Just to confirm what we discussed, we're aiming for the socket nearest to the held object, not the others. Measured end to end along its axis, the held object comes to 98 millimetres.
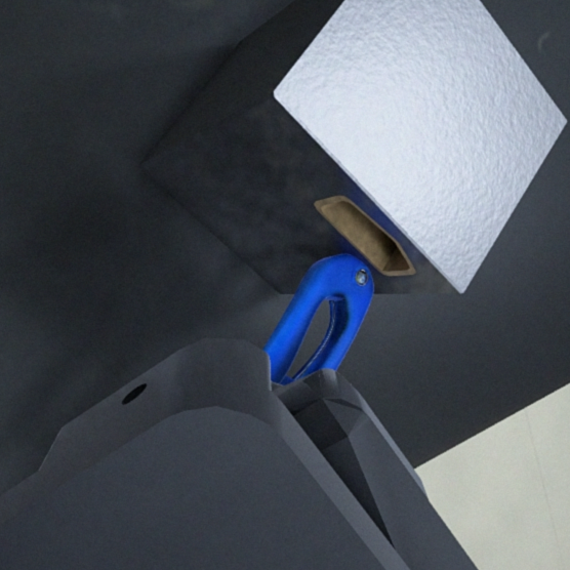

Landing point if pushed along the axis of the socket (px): [356, 260]
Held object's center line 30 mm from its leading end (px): [300, 359]

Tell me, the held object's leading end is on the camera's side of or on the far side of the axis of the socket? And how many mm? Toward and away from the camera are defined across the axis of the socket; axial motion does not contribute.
Far side, 15 mm

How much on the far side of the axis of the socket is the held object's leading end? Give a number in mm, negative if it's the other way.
15
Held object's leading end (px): [354, 263]

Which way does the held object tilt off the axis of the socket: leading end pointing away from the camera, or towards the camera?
Away

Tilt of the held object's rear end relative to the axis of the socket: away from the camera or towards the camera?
Towards

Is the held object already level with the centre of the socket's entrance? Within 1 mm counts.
Yes
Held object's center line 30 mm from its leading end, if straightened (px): [290, 358]
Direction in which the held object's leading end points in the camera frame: [0.46, -0.80, 0.38]
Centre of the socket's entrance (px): [368, 237]
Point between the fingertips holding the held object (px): [261, 433]
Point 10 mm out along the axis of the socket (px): [346, 270]

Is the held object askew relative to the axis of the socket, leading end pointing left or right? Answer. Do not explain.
Left

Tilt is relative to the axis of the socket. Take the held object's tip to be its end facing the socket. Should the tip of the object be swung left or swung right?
It should be swung right.
